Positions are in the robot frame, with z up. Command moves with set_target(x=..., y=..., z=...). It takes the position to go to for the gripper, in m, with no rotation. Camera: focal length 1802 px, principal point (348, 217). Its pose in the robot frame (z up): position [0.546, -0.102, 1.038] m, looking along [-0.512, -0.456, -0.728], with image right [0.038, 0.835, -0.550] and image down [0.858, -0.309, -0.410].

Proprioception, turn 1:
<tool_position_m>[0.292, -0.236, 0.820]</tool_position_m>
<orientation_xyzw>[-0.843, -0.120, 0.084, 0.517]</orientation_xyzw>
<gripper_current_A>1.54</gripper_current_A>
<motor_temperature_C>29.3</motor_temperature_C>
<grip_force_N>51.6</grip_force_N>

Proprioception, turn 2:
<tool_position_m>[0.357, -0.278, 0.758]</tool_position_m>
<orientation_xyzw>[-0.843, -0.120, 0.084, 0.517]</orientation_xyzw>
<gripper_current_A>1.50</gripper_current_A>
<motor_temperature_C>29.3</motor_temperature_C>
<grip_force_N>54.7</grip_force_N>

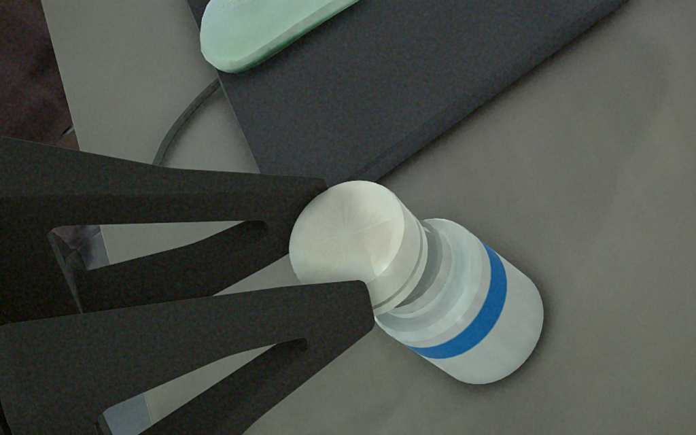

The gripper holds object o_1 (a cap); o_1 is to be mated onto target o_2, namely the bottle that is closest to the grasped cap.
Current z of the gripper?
0.758

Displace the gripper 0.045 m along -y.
set_target(x=0.357, y=-0.323, z=0.758)

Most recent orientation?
[-0.843, -0.120, 0.084, 0.517]

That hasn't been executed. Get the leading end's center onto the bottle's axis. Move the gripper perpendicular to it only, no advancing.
set_target(x=0.355, y=-0.275, z=0.758)

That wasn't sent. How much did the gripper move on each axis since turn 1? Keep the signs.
[0.065, -0.042, -0.062]
